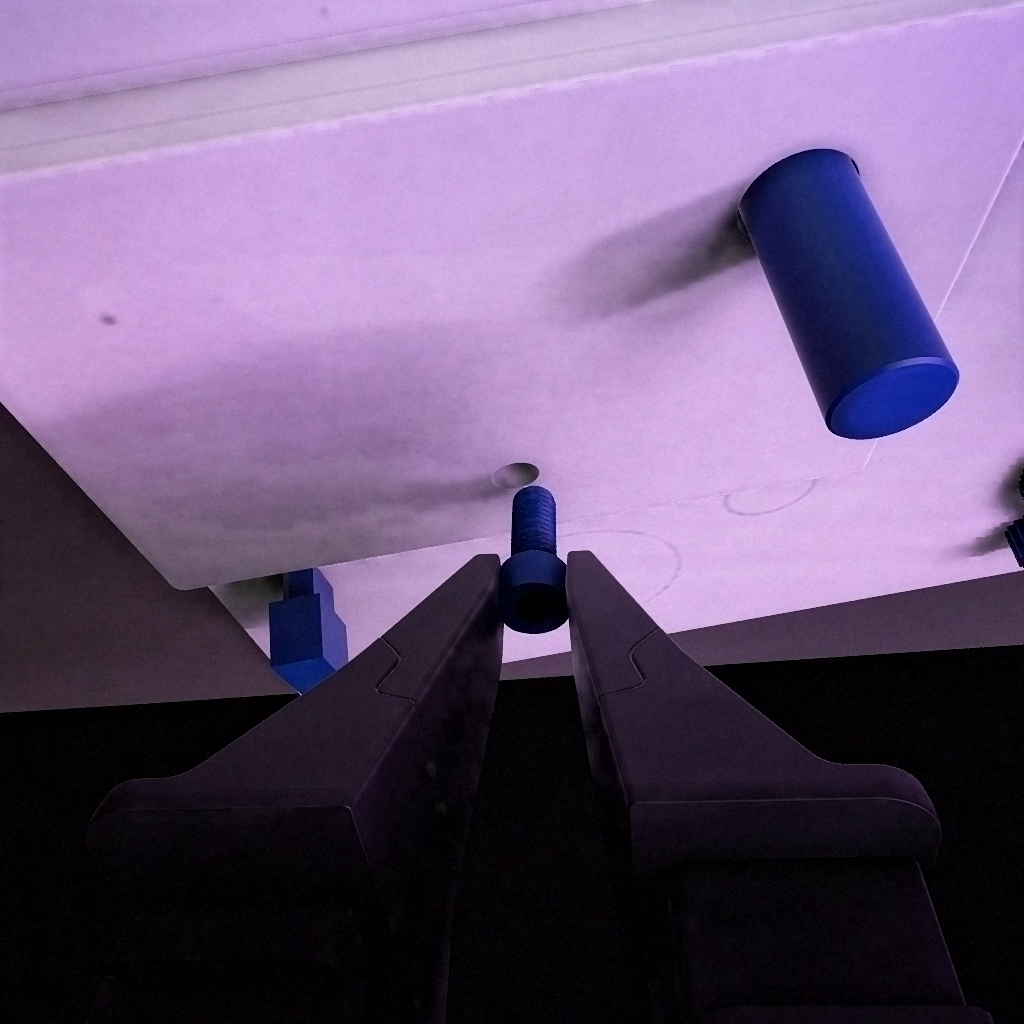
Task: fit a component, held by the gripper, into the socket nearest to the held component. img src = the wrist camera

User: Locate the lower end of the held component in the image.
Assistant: (534, 502)
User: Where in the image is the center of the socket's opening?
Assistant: (515, 476)
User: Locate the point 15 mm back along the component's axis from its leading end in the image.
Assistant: (534, 556)
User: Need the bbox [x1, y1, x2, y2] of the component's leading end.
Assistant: [512, 485, 555, 518]
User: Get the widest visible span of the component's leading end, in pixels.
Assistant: 43 px
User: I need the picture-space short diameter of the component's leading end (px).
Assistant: 33 px
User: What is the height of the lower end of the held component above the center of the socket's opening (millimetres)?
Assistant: 6.4 mm
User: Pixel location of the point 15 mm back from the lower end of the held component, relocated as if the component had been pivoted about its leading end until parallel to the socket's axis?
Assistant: (548, 572)
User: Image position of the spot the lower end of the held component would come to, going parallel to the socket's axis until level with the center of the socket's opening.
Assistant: (528, 474)
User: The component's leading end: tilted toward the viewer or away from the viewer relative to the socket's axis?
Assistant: Away
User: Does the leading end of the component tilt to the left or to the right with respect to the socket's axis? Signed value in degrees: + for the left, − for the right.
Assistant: -7
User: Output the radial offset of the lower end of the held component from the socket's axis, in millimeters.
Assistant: 2.5 mm
